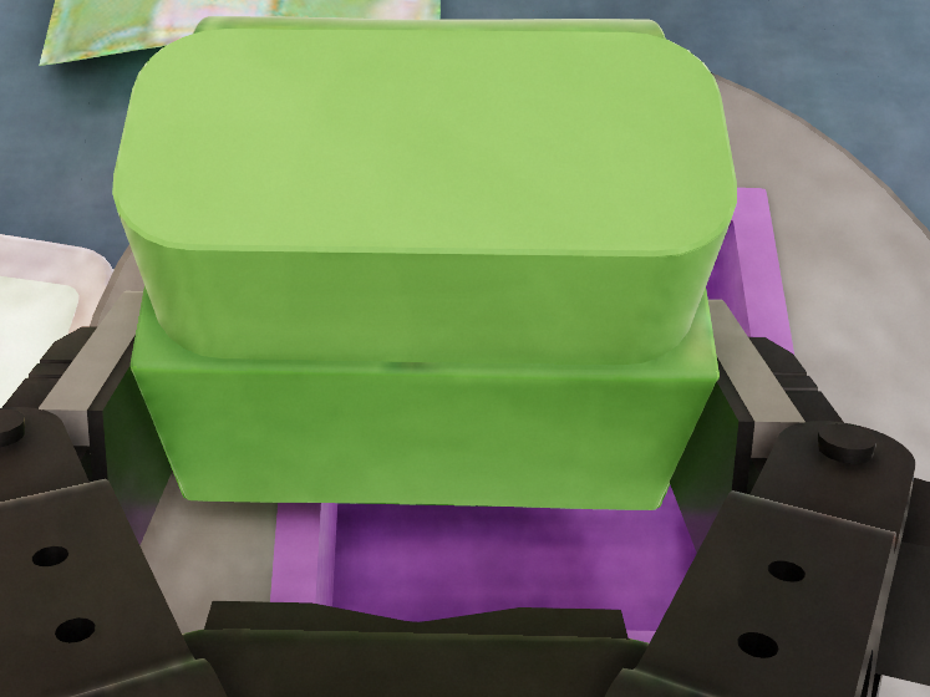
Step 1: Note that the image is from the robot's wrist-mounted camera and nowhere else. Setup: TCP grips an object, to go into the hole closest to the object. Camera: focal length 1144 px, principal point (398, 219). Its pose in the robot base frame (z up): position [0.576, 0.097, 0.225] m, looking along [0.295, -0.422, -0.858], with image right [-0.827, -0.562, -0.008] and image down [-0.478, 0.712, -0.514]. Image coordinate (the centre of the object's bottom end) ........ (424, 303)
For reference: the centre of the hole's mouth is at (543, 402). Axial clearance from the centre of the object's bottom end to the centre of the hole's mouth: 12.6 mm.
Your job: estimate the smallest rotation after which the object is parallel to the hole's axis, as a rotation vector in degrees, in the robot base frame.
[-4, -3, 0]
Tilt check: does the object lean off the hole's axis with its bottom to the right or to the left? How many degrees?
right, 1°
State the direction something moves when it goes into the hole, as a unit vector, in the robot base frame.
[0.00, 0.00, -1.00]
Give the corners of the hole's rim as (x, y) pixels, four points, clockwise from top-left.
(337, 213), (734, 219), (796, 634), (314, 623)
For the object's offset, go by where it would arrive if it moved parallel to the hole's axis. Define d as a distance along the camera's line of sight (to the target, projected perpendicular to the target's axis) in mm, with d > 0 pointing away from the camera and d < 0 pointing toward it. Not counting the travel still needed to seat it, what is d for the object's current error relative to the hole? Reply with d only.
7.8
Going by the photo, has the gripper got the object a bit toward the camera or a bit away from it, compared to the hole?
A bit away from the camera, 7.8 mm.
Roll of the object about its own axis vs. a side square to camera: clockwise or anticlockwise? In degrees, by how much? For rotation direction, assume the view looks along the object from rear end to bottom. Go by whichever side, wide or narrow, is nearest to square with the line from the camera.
clockwise, 1°
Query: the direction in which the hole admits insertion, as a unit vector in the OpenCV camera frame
[0.01, 0.51, 0.86]
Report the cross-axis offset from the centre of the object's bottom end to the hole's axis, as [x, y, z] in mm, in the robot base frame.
[-21.5, -1.3, 0.0]
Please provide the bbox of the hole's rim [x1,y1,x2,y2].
[314, 213, 796, 634]
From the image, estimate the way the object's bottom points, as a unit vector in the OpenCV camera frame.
[0.02, 0.58, 0.81]
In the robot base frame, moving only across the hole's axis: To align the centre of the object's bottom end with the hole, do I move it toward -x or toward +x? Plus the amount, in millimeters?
-x, 21.5 mm
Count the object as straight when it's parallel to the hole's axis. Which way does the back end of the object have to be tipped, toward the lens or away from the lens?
Toward the lens
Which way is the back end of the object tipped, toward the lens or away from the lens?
Away from the lens
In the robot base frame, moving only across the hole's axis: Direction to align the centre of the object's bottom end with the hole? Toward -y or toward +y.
-y
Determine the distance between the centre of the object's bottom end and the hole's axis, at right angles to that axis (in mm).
21.5 mm
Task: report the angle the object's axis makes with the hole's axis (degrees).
5°
